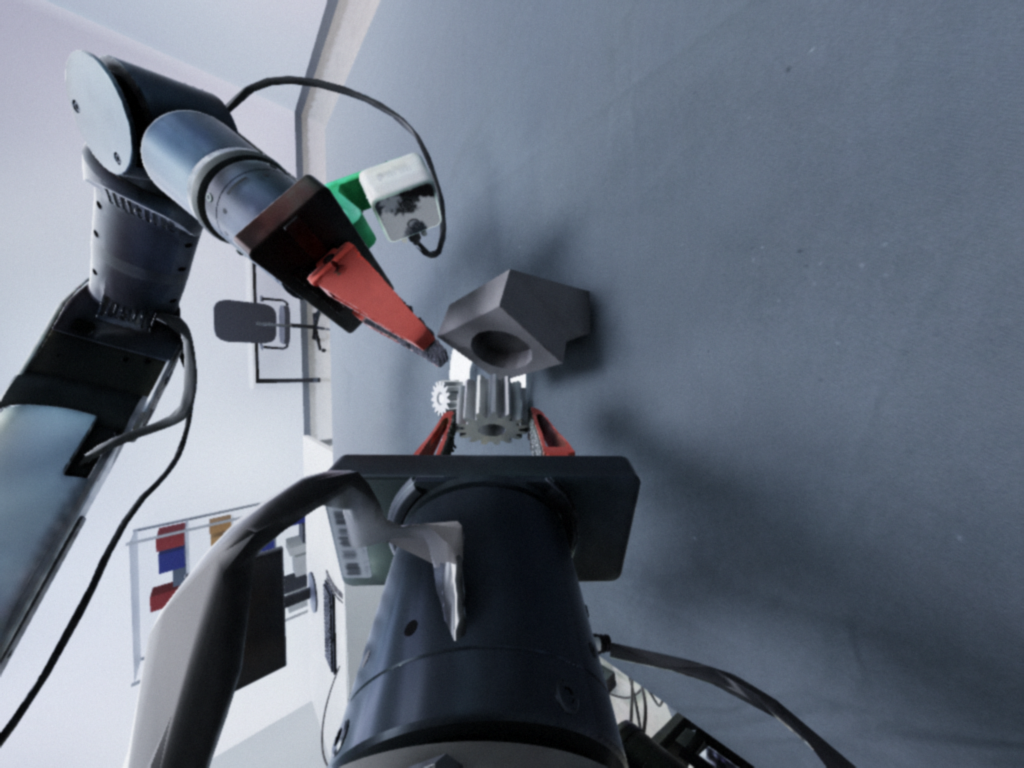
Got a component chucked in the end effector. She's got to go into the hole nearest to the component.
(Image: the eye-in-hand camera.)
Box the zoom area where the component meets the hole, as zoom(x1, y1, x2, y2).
zoom(400, 250, 630, 480)
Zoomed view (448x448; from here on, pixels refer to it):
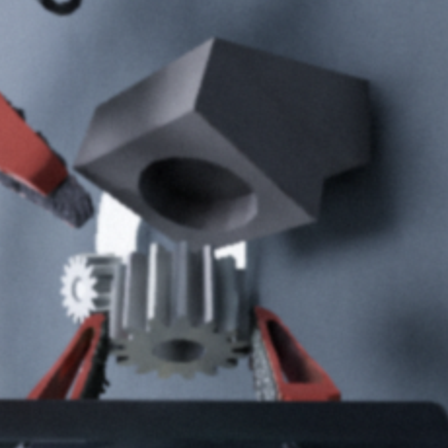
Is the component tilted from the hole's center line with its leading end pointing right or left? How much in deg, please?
11.9° left
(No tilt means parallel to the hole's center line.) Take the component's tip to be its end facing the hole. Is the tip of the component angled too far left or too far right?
Too far left
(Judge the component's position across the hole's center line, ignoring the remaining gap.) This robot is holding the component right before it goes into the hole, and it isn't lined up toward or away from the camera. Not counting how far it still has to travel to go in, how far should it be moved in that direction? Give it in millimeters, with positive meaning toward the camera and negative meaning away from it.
-14 mm
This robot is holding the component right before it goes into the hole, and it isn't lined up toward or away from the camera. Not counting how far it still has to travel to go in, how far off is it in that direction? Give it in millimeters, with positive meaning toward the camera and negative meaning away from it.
+14 mm
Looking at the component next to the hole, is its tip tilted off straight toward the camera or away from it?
Its tip is tilted off away from the camera.
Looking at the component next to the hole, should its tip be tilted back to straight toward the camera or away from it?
Its tip should be tilted back toward the camera.
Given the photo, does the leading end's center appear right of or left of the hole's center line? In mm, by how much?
1 mm right
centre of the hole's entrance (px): [197, 197]
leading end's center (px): [179, 279]
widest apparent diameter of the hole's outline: 122 px
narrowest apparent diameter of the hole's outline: 69 px
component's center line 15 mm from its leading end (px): [179, 320]
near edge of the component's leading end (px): [188, 240]
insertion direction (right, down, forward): [0.20, -0.85, 0.48]
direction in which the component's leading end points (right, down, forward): [-0.02, -0.83, 0.55]
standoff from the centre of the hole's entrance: 41 mm
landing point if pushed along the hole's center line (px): [206, 176]
